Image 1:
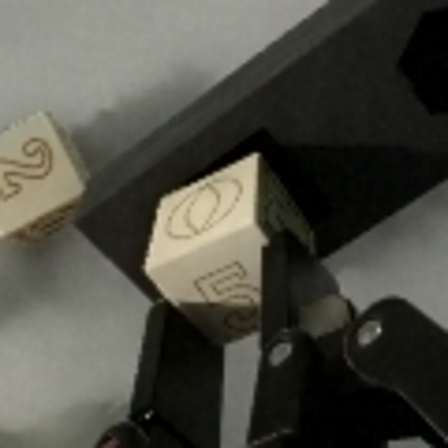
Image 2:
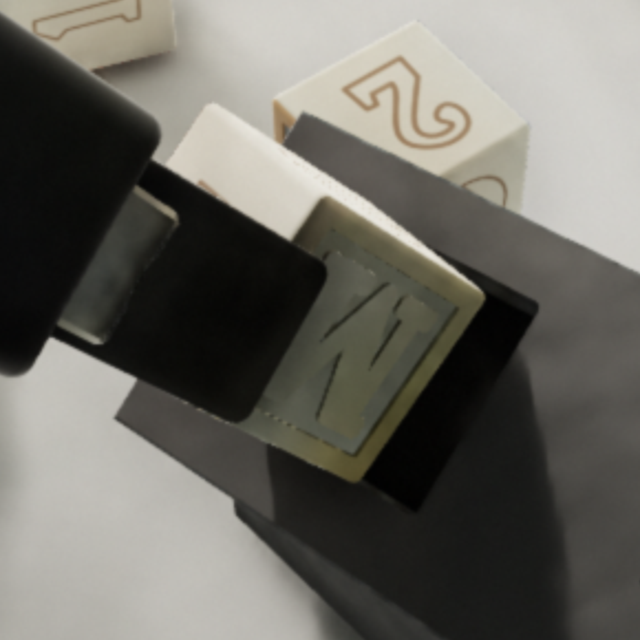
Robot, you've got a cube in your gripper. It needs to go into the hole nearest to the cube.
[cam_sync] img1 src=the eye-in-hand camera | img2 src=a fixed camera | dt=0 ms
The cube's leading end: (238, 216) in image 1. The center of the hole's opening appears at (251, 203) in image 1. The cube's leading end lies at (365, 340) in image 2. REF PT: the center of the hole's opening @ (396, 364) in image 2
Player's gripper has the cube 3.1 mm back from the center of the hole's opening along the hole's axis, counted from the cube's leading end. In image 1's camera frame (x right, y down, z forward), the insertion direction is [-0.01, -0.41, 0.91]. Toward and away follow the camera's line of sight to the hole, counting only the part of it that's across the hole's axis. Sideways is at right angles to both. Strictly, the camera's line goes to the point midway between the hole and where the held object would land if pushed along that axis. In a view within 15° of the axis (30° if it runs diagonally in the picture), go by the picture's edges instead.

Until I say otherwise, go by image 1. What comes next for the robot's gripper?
Swing the cube's rear end 3° right and 5° toward the camera, pivoting on its leading end. Roll it 8° counterclockwise, as seen from its rear end. Move the cube 3.5 mm right and 2.1 mm toward the camera. Then push it straight in.
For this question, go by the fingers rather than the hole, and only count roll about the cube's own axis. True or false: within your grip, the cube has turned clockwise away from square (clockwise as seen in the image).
True
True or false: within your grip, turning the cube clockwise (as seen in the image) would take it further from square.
True
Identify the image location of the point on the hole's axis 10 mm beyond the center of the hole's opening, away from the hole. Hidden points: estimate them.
(251, 222)
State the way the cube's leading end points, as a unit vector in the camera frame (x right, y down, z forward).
[0.04, -0.49, 0.87]
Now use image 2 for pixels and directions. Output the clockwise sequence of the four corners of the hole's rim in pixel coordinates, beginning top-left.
(380, 221), (542, 304), (413, 518), (258, 420)
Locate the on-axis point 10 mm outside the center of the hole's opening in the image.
(350, 334)
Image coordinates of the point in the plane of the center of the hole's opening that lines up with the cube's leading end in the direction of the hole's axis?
(379, 349)
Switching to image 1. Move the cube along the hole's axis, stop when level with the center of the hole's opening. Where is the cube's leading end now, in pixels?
(238, 210)
